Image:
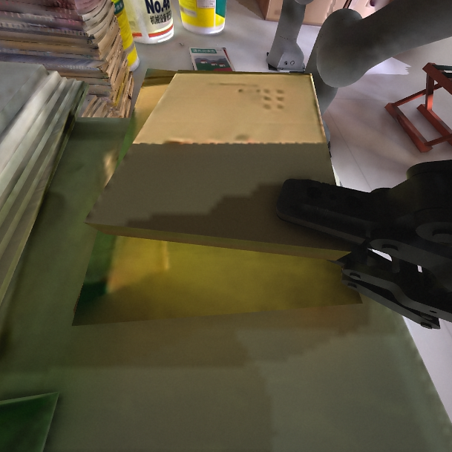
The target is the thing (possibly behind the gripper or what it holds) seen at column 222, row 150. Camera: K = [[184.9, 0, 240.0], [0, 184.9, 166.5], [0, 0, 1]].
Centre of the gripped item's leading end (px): [232, 142]
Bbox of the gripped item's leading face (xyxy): [101, 87, 338, 260]
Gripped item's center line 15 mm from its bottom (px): [231, 128]
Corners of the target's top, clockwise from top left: [147, 68], [284, 80], [362, 301], [54, 340]
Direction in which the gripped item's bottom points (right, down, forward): [0.03, 0.61, 0.79]
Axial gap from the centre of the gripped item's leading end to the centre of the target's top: 21.6 mm
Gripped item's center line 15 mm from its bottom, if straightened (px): [234, 129]

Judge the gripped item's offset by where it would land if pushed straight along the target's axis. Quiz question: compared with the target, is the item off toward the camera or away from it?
Toward it

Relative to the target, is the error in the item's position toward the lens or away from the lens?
Toward the lens

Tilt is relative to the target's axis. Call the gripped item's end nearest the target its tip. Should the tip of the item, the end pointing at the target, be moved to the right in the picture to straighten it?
No

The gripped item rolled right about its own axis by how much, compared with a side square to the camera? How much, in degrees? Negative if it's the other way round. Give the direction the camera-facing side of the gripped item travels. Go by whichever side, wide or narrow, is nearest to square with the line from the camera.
-11

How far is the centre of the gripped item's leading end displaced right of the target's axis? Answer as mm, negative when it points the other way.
8.1

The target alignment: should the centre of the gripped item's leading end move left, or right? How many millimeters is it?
Left, 8.1 mm

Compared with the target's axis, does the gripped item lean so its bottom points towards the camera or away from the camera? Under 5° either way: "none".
none

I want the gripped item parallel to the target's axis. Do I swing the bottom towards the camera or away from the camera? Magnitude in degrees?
Away, 4°

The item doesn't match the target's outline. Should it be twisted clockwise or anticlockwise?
anticlockwise

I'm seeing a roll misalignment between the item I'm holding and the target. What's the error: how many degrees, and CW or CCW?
11° CW
